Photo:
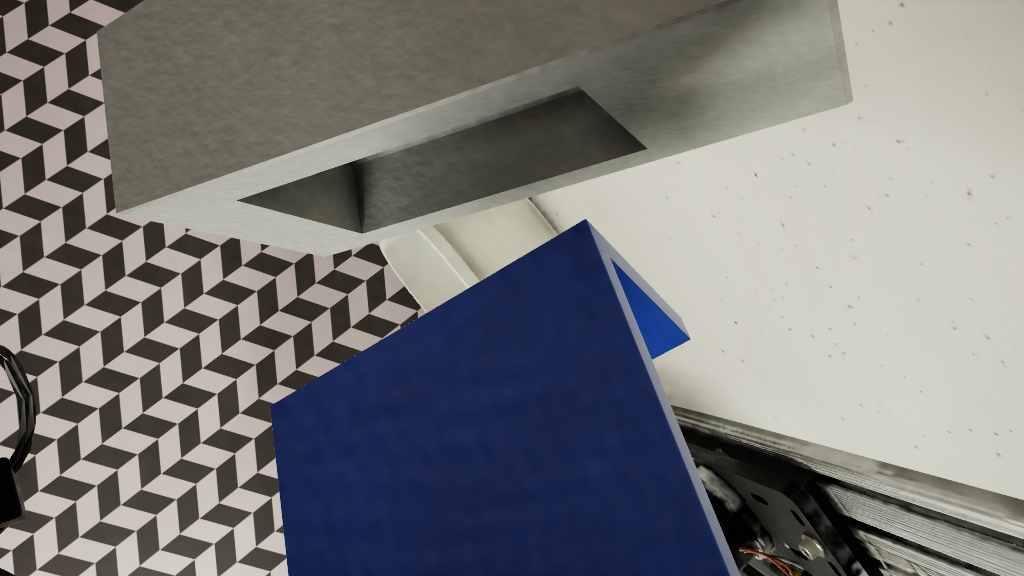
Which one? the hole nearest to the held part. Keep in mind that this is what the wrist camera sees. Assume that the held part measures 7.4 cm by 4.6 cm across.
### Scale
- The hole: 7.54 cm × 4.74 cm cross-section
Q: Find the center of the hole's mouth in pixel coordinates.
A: (450, 173)
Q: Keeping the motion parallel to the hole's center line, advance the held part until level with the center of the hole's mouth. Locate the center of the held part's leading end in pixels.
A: (450, 173)
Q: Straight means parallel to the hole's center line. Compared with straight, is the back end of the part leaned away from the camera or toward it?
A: Toward the camera
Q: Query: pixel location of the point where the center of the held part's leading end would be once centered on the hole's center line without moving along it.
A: (482, 359)
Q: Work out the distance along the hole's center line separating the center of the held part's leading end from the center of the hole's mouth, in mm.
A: 40
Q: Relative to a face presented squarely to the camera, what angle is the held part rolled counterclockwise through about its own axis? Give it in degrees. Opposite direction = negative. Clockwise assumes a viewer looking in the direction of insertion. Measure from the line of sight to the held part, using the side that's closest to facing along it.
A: 24.8
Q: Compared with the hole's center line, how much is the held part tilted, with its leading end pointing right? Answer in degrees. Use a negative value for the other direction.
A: -4.9
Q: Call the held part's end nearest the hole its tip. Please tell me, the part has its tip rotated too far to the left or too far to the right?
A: Too far to the left.
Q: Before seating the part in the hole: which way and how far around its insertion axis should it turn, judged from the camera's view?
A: clockwise 2.2°
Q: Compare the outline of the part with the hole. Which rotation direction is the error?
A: Counterclockwise
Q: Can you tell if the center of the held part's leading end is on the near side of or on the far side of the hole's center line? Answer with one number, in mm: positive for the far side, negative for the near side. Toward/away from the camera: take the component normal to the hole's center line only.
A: 0
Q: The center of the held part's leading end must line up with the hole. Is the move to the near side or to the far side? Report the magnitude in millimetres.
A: 0 mm
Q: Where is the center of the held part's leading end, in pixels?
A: (482, 359)
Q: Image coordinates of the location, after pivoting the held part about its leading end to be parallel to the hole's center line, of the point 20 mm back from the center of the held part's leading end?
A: (499, 456)
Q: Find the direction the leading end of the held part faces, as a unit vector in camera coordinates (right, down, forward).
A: [-0.25, -0.78, 0.58]
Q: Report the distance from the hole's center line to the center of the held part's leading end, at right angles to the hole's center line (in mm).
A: 0
